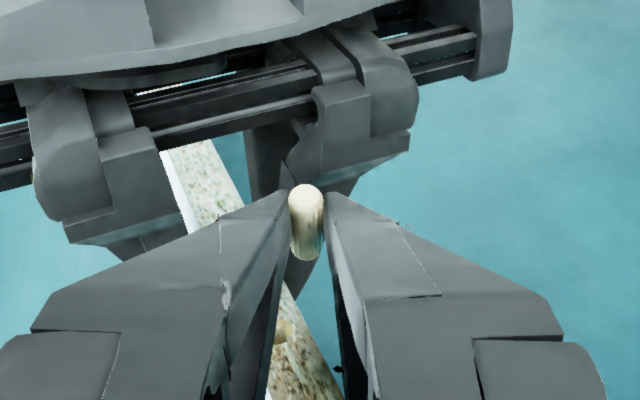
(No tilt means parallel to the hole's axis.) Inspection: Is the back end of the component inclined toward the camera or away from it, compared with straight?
The back end is inclined 15° toward the camera.
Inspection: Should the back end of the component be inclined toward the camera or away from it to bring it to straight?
The back end should be inclined 15° away from the camera.
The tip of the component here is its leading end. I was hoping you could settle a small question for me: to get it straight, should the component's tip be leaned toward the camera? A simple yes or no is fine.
Yes
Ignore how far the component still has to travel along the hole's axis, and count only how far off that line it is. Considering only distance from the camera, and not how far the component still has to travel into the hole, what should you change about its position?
Move it closer to the camera
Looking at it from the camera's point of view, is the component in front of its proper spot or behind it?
behind
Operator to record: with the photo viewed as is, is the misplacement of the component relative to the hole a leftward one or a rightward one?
Rightward
